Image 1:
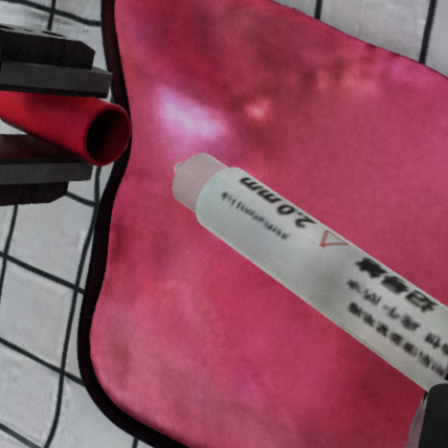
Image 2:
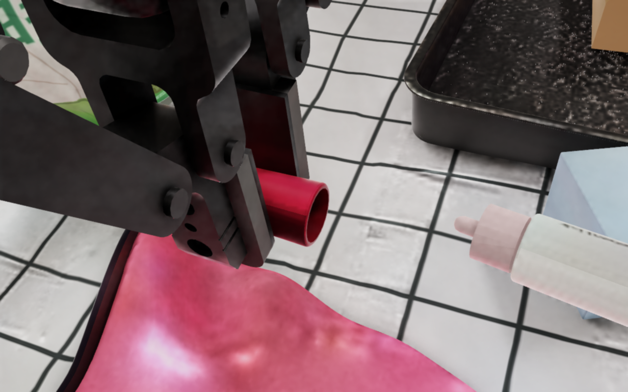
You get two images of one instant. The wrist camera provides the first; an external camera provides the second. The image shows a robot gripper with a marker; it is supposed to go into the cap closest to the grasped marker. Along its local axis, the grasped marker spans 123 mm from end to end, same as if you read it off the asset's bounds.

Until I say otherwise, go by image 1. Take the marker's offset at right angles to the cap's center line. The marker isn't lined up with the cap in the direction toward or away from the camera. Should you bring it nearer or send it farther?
Farther
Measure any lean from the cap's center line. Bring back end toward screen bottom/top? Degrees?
Toward screen top, 10°
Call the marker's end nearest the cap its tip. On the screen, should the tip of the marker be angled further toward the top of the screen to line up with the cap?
No
